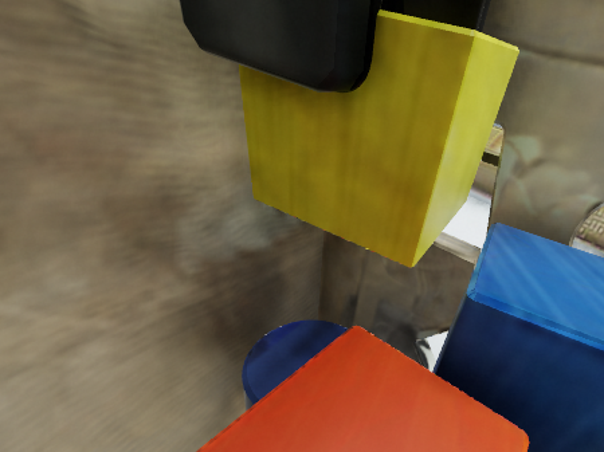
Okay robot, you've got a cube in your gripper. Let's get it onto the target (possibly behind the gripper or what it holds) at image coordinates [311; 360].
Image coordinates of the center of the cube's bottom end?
(372, 201)

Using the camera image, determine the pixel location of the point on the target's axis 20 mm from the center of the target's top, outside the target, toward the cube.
(315, 294)

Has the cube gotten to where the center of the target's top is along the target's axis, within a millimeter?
no

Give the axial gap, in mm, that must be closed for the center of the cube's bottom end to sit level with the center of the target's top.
38.2 mm

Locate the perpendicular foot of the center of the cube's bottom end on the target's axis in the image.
(320, 209)

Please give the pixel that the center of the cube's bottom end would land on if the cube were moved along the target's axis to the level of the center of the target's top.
(350, 342)

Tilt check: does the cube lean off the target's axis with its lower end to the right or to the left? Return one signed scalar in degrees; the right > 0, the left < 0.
1.2

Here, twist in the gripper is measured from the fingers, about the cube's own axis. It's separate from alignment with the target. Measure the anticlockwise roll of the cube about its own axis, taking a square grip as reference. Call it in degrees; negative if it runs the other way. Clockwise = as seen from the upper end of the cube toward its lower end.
3.6

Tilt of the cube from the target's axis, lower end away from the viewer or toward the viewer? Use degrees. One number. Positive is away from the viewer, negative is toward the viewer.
4.0

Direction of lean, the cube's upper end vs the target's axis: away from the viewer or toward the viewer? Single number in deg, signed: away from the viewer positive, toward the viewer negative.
-4.0

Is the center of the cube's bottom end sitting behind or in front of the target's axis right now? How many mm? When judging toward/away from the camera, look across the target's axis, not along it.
behind, 6.5 mm

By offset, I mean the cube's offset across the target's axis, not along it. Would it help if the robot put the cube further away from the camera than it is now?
No

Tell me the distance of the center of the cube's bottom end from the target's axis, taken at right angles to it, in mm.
11.0 mm
